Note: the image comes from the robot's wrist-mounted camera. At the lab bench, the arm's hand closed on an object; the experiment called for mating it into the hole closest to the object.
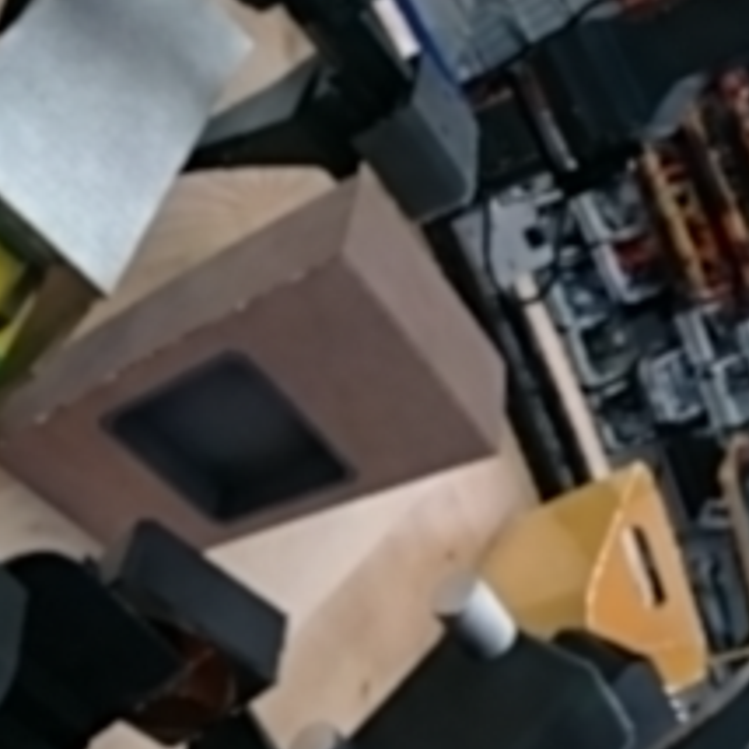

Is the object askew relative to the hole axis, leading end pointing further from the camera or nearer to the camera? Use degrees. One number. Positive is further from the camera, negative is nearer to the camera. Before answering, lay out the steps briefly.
If it were straight, the object would be seen about 60° from end-on
It's seen about 48° from end-on
Its back end leans 60 - 48 = 12° nearer to the camera, so its leading end points further from the camera
So: 12

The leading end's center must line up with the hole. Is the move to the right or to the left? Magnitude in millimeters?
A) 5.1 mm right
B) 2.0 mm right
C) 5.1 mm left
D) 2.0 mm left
B

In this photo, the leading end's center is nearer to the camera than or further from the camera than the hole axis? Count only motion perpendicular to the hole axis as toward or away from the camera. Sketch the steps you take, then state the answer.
Leading end at (169, 609), hole at (226, 448)
Gap along the axis ≈ 38.1 mm
Pushed straight in, it lands at (207, 482)
Its miss has a component of 38.3 px further from the camera
Scale that way ≈ 2.57 px/mm
Offset = 38.3 / 2.57 = 14.9 mm
So: Further

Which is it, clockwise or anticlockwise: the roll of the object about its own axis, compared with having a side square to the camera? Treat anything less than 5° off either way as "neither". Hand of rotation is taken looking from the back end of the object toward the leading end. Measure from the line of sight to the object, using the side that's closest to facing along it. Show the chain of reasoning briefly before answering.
Across its leading end, its midline runs from (94, 559) to (239, 656)
Square to the camera, that would run from (81, 581) to (256, 637)
So it's rolled about 24° clockwise
So: Clockwise

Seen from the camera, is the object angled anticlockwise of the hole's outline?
Yes

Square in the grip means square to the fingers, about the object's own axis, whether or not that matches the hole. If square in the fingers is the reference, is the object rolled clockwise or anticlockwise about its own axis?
Anticlockwise
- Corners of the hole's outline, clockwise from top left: (102, 423), (236, 354), (353, 476), (218, 524)
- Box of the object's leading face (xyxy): [49, 508, 298, 691]
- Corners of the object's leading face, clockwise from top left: (49, 603), (146, 508), (298, 616), (187, 691)
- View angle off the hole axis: 50°
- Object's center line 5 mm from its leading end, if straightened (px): (163, 627)
